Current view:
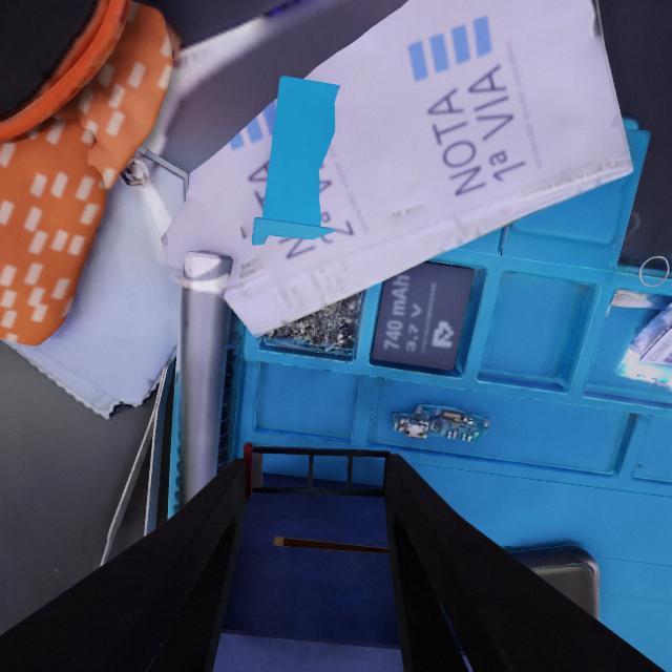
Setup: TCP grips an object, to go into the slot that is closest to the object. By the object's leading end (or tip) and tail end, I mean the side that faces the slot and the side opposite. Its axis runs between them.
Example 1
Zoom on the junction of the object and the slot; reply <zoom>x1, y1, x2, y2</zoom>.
<zoom>100, 300, 460, 660</zoom>
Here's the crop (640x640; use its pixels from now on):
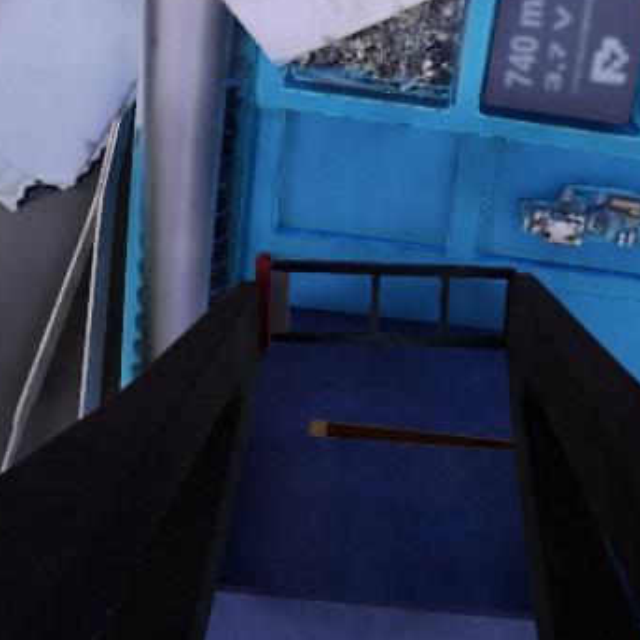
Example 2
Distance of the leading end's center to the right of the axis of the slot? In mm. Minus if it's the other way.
-11.8
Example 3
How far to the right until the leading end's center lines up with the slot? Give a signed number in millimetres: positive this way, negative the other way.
11.8
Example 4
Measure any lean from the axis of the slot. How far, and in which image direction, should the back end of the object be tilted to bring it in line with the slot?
5° to the right
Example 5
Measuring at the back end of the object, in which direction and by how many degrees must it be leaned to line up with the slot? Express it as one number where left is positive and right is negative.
-5°
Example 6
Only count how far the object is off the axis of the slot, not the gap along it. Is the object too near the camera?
Yes
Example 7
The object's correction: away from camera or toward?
Away from the camera.
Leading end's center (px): [383, 352]
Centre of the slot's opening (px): [438, 441]
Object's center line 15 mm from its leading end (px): [387, 267]
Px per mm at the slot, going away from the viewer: 4.1
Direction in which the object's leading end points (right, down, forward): [-0.05, 0.98, 0.20]
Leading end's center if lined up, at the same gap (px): [459, 323]
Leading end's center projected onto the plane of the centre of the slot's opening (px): [364, 479]
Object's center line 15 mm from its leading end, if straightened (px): [395, 269]
